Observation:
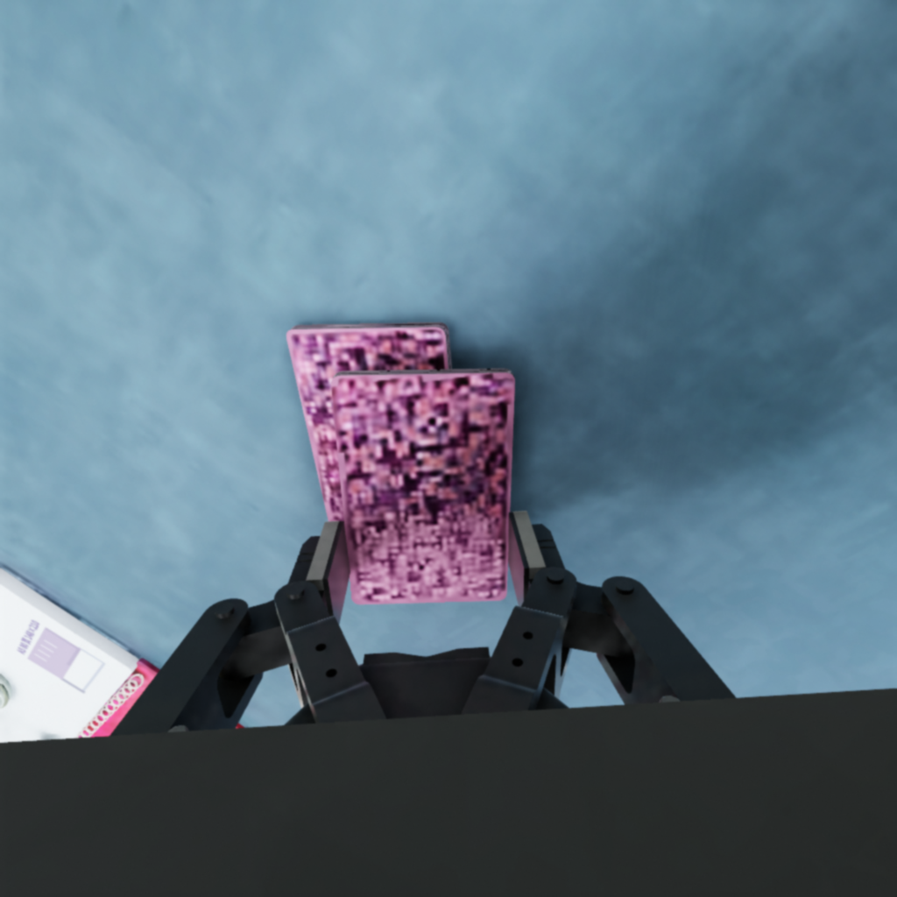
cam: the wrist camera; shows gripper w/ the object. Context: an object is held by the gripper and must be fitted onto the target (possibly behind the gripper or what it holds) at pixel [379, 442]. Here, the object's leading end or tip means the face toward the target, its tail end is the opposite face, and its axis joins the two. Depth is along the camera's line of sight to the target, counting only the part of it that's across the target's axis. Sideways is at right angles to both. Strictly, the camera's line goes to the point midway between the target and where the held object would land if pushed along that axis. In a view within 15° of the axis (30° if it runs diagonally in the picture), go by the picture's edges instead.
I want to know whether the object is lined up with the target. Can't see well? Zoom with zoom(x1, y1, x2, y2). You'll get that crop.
zoom(150, 140, 660, 650)
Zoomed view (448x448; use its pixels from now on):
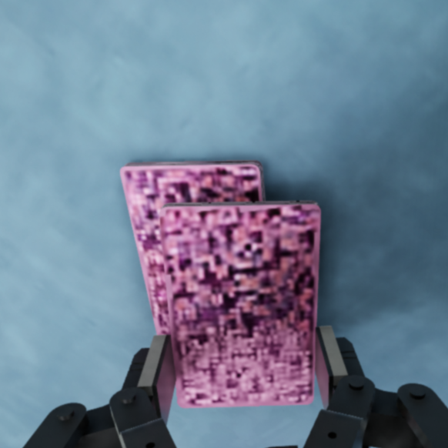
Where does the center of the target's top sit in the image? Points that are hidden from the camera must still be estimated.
(202, 265)
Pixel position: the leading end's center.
(243, 308)
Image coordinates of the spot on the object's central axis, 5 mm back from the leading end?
(243, 314)
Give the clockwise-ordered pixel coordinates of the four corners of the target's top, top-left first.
(117, 165), (260, 163), (275, 351), (158, 343)
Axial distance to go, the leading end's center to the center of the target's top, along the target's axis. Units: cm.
1.64 cm
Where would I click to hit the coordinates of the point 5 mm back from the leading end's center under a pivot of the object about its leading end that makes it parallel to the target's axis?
(240, 315)
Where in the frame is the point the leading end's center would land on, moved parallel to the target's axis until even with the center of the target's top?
(252, 287)
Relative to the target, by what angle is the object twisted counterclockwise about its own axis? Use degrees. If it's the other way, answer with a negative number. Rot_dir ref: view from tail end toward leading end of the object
-3
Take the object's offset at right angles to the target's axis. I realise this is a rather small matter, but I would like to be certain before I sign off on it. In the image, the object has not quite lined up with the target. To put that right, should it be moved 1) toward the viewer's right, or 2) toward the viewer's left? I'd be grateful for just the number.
2
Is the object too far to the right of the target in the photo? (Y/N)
Y
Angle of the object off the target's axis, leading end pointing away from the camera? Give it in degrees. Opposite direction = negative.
13
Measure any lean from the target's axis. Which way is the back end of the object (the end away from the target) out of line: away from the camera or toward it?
Toward it
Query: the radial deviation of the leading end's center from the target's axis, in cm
2.42 cm
